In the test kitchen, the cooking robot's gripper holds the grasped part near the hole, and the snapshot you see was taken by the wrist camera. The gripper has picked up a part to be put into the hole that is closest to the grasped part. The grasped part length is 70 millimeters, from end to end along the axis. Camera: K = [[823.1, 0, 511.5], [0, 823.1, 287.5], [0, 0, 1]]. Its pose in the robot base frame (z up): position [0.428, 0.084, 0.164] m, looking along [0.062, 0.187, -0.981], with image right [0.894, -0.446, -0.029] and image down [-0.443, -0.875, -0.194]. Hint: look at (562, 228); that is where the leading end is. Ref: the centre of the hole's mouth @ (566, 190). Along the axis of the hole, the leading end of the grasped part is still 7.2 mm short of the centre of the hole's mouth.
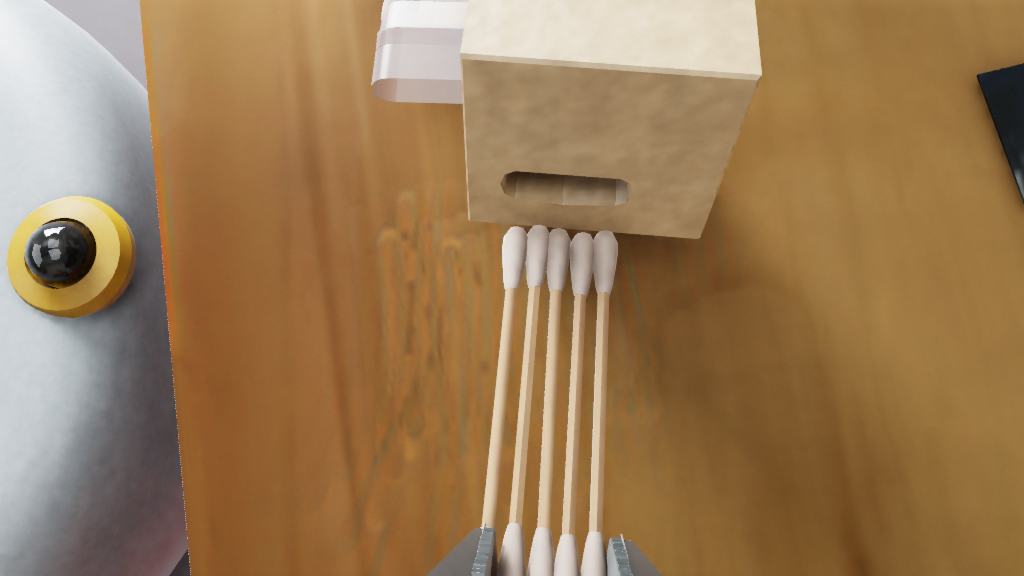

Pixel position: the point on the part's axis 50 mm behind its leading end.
(545, 492)
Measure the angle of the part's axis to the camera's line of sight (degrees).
55°
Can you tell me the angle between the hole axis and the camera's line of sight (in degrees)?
52°
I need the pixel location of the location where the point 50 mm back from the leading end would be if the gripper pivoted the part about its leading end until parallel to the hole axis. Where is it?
(545, 491)
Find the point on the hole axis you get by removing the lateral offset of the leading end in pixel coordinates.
(564, 221)
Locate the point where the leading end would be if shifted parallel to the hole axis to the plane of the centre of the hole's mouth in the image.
(564, 197)
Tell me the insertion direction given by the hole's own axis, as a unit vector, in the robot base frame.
[0.49, 0.81, -0.34]
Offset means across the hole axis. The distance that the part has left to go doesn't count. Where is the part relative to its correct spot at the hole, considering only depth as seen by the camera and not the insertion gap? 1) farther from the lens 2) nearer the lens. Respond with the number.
1
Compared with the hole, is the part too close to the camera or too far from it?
Too far
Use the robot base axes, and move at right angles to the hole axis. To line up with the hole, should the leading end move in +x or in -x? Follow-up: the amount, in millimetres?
+x, 0.6 mm
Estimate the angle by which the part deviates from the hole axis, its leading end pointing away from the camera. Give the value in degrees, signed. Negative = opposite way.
0
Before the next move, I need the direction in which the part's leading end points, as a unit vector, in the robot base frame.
[0.49, 0.81, -0.33]
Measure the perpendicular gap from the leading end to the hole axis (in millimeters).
2.3 mm
